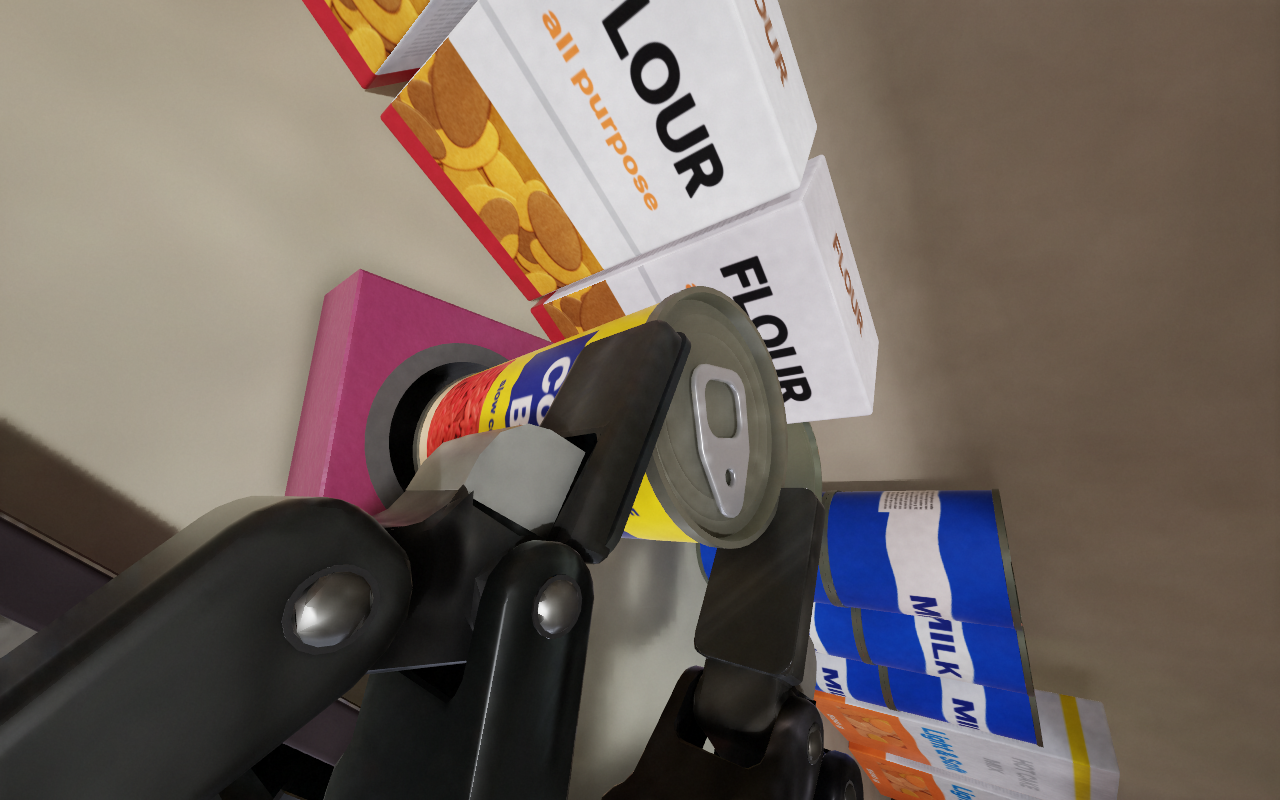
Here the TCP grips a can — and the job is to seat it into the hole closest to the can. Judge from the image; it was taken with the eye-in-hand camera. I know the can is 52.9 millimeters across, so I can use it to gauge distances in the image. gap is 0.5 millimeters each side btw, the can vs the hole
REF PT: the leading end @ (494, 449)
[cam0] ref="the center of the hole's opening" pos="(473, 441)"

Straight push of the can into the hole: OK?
Not yet. Swing the can's rear end 4.1° away from the camera, pivoting on its leading end. Shift the can 3.7 mm up in the image and 5.1 mm toward the camera. Then guide it straight in.

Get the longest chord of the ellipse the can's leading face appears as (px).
158 px

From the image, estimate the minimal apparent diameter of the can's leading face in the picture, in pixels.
144 px

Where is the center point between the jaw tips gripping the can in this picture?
(718, 419)

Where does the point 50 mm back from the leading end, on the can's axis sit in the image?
(592, 434)

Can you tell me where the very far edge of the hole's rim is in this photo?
(536, 433)

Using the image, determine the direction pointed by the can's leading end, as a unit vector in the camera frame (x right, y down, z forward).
[-0.74, 0.15, 0.66]

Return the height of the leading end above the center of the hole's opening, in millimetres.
3.6 mm
